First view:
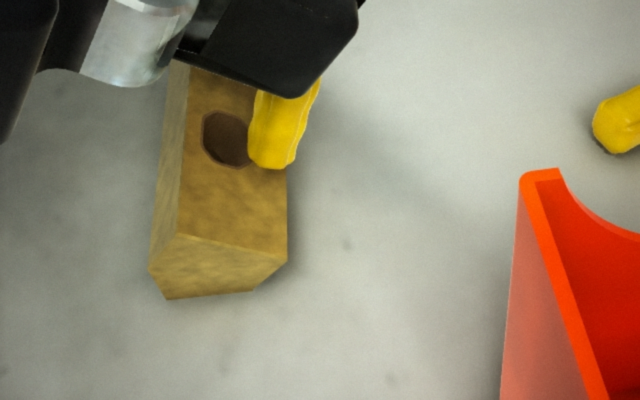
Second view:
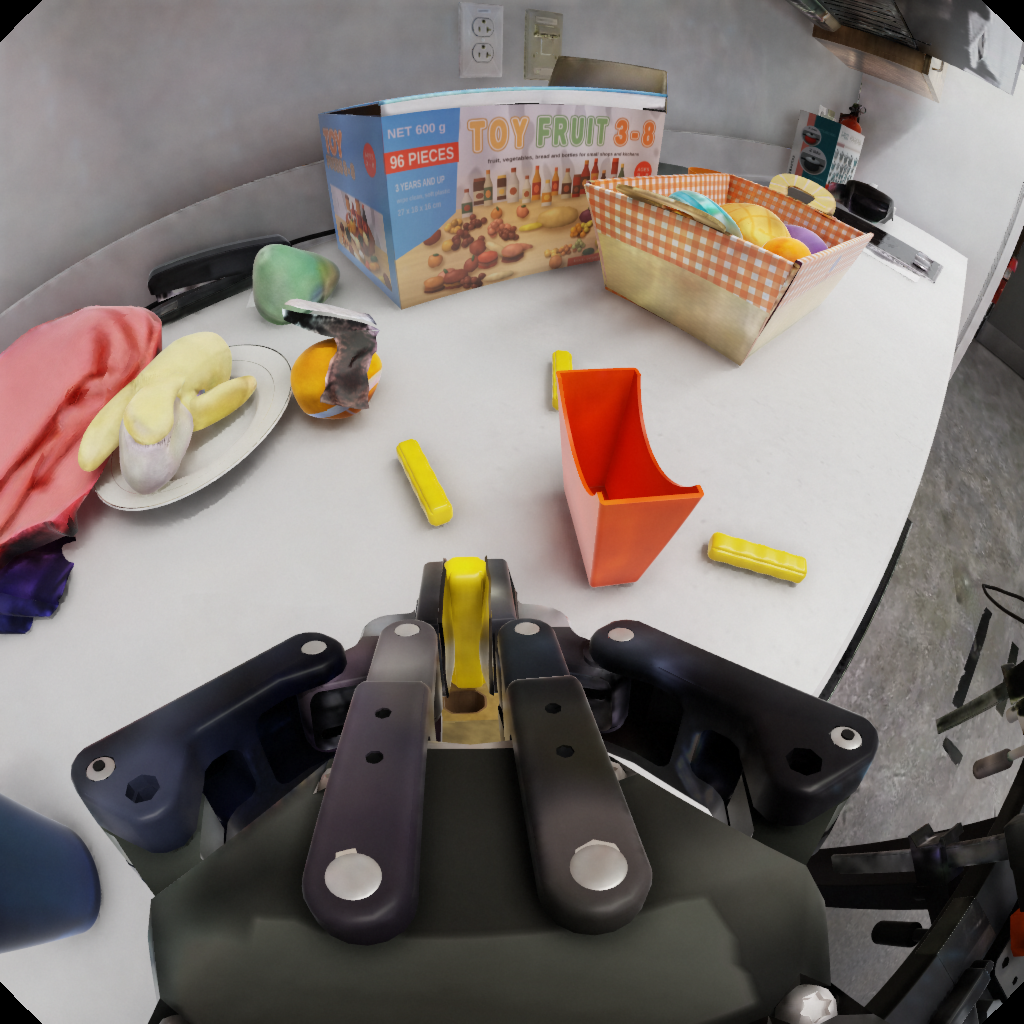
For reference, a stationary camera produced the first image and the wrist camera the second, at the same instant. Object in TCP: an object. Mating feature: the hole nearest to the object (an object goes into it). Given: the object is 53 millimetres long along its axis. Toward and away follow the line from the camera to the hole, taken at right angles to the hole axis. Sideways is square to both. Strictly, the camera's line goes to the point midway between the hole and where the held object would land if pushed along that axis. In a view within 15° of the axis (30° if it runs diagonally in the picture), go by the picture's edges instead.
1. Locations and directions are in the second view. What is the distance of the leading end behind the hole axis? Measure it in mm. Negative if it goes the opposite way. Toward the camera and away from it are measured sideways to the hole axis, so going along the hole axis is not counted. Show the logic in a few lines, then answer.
The second view: leading end at (469, 678), hole at (464, 701)
The first view: leading end at (269, 150), hole at (227, 139)
Let g be the gap along the axis, d the offset away from the second view's camera, and s the offset to the right in the second view
s ≈ 1.9 mm
In the second view it looks 8.2 mm out along the axis: 0.77 g + 0.63 d = 8.2
In the first view it looks 9.0 mm across the axis (right is positive): 0.89 d + 0.45 s = 9.0
Solving: g = 3.2 mm, d = 9.2 mm
Answer: 9.2
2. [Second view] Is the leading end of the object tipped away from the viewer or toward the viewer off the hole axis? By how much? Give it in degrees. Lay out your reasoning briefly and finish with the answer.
If it were straight, the object would be seen about 53° from end-on
It's seen about 36° from end-on
Its back end leans 53 - 36 = 17° toward the viewer, so its leading end points away from the viewer
Answer: away, 17°
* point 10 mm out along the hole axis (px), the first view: (246, 114)
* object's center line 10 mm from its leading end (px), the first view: (277, 122)
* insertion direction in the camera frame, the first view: [-0.52, 0.46, 0.72]
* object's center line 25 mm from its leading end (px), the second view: (467, 632)
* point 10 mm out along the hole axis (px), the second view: (463, 678)
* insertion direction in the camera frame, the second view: [-0.03, 0.96, 0.28]
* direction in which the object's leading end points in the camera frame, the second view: [-0.04, 0.83, 0.56]
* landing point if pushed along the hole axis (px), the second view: (469, 685)
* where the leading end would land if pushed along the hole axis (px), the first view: (263, 157)
